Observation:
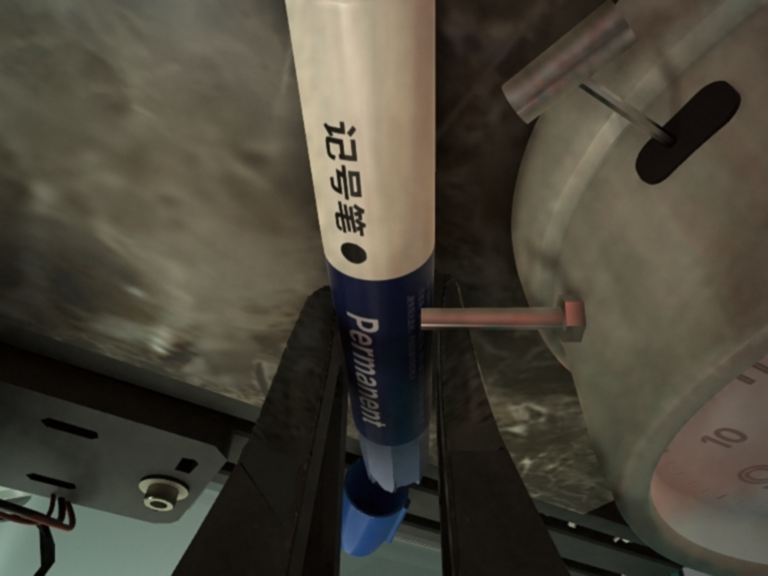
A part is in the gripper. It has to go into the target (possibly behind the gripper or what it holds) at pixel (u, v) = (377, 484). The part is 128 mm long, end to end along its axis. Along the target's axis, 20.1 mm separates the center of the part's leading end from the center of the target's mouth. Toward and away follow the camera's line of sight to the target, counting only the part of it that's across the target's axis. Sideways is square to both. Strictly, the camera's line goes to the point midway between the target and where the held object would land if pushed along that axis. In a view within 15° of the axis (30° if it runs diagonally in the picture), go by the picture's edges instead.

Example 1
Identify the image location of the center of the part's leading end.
(396, 461)

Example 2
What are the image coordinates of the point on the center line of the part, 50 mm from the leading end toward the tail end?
(388, 355)

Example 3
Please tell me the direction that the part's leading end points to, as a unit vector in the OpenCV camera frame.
[0.05, 0.70, 0.72]

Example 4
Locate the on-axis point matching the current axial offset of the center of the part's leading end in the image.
(389, 451)

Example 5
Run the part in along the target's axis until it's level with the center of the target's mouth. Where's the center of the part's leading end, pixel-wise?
(382, 494)

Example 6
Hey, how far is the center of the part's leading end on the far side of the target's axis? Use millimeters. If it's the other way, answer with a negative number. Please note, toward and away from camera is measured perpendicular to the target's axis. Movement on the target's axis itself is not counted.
-2.1

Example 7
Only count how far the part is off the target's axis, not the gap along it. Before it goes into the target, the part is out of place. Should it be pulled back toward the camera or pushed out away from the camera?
Pushed out

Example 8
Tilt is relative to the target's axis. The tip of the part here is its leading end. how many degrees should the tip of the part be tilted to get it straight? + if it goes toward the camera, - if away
+8°

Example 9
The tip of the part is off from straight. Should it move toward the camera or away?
toward

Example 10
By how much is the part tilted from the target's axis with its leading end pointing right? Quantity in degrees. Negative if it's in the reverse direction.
+12

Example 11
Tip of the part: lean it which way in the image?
Left
